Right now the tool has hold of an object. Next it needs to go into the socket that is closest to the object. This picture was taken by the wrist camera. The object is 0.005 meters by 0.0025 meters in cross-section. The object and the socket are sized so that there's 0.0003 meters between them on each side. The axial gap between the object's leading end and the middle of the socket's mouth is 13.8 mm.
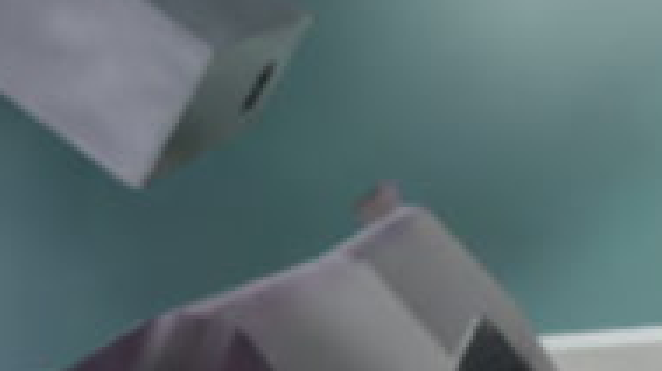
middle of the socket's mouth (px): [258, 87]
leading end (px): [372, 192]
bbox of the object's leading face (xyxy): [350, 176, 394, 208]
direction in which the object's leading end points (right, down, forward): [-0.53, -0.80, 0.27]
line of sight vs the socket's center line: 77 degrees
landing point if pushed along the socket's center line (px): [252, 108]
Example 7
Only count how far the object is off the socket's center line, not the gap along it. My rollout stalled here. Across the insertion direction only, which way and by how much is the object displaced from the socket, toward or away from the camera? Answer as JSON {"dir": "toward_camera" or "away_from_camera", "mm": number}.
{"dir": "away_from_camera", "mm": 2.7}
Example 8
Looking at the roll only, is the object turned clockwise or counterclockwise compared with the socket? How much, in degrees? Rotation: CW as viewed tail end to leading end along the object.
Unclear from this view: somewhere between 22 degrees clockwise and 8 degrees counterclockwise. I'd look again from closer, or from another side.
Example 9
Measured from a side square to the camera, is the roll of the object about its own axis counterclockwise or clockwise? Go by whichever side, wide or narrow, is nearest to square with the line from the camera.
counterclockwise
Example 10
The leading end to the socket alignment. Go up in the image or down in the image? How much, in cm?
up, 0.19 cm
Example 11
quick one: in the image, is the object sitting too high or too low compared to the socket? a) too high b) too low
b
